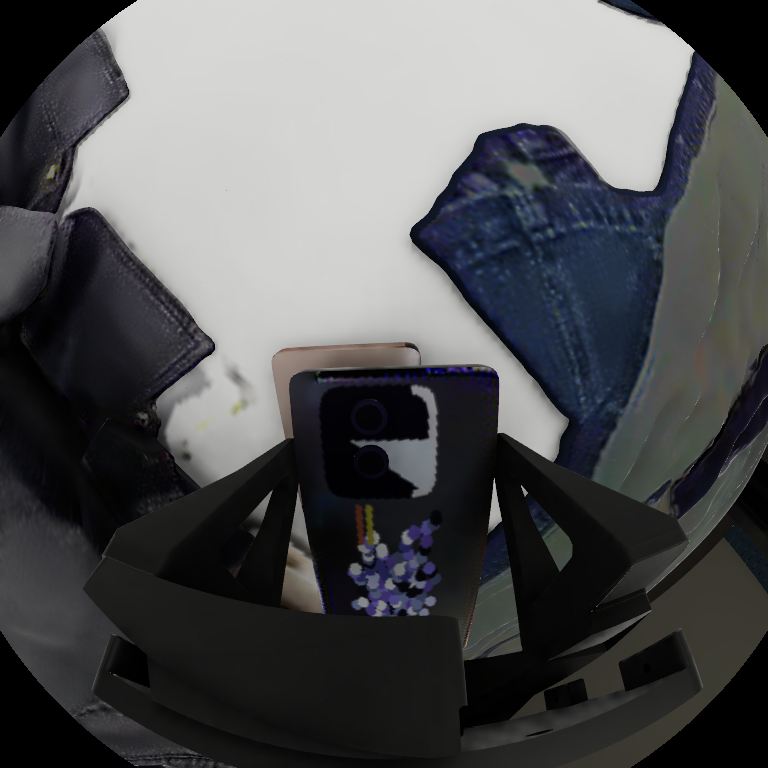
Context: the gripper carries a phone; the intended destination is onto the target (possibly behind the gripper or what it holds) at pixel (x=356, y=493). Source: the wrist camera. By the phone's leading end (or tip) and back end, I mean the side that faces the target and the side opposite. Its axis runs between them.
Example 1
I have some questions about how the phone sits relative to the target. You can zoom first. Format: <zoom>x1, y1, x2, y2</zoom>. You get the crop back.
<zoom>190, 260, 650, 720</zoom>
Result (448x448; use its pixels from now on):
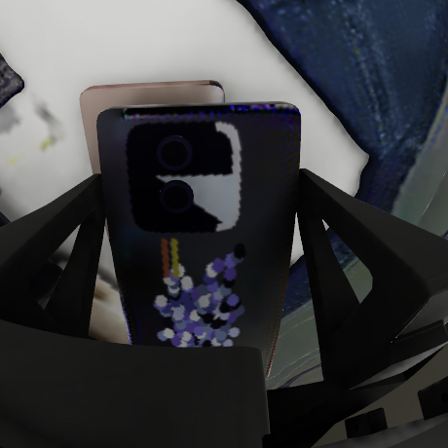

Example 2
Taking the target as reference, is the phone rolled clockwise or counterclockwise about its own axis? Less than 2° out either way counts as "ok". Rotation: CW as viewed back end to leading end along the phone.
ok

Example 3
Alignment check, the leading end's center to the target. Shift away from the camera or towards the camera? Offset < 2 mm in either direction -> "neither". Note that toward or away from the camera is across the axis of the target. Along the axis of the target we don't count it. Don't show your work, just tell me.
away

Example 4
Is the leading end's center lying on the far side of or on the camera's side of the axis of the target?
camera's side

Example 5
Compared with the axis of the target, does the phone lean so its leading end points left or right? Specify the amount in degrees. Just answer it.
1° right

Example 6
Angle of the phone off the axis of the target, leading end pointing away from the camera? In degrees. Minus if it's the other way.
13

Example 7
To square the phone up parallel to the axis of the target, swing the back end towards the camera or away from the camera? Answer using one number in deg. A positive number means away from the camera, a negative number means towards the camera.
13
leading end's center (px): (202, 279)
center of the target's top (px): (162, 227)
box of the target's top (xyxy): [75, 83, 225, 306]
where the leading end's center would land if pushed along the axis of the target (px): (202, 226)
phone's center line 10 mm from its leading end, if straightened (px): (202, 295)
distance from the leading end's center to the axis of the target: 22 mm
